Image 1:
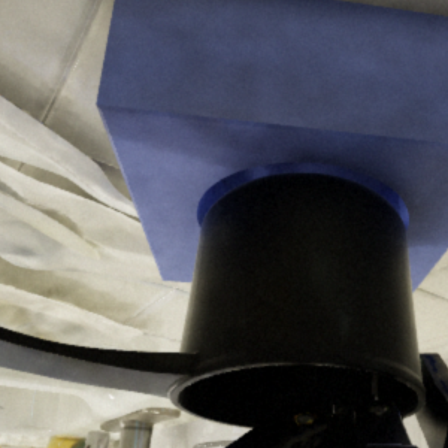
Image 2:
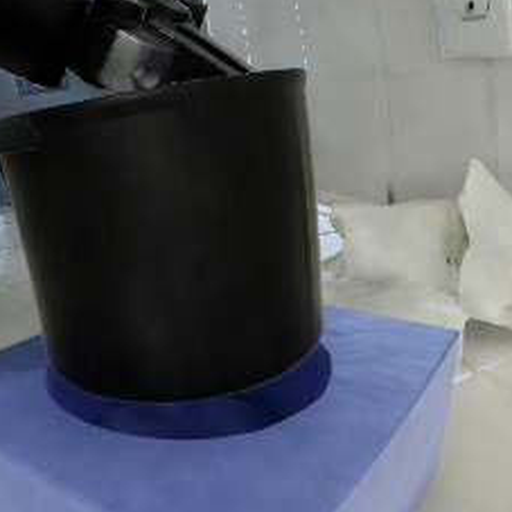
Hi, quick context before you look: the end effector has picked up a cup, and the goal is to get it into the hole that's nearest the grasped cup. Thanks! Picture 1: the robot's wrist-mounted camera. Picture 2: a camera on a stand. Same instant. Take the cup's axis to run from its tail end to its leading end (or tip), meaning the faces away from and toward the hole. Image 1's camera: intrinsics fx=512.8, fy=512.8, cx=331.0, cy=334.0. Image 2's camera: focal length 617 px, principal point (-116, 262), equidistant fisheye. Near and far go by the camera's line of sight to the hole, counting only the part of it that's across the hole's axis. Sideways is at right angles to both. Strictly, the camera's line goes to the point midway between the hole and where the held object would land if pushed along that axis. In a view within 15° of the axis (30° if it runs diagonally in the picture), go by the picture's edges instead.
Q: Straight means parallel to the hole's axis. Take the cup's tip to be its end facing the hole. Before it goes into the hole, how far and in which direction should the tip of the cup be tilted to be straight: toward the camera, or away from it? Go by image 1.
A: 6° toward the camera
